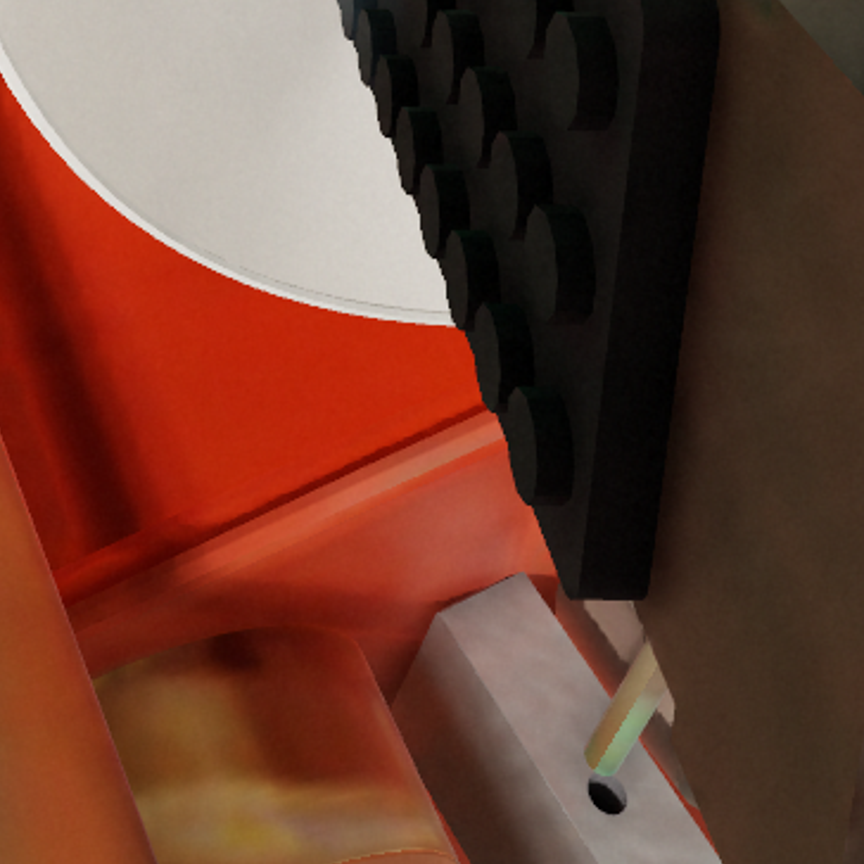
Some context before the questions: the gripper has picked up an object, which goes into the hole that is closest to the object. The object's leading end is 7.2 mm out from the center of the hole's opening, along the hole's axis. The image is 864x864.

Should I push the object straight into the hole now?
Not yet. Swing the object's tail end 3.0 degrees right, pivoting on its leading end. Move the object 2.2 mm right and 3.8 mm toward the bottom of the picture. Then guide it straight in.
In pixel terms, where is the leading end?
(601, 757)
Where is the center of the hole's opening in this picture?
(607, 793)
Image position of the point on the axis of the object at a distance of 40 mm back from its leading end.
(651, 675)
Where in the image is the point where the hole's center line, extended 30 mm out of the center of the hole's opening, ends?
(651, 730)
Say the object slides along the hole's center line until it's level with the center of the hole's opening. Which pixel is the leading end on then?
(591, 772)
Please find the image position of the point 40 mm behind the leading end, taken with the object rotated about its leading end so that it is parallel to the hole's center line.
(660, 669)
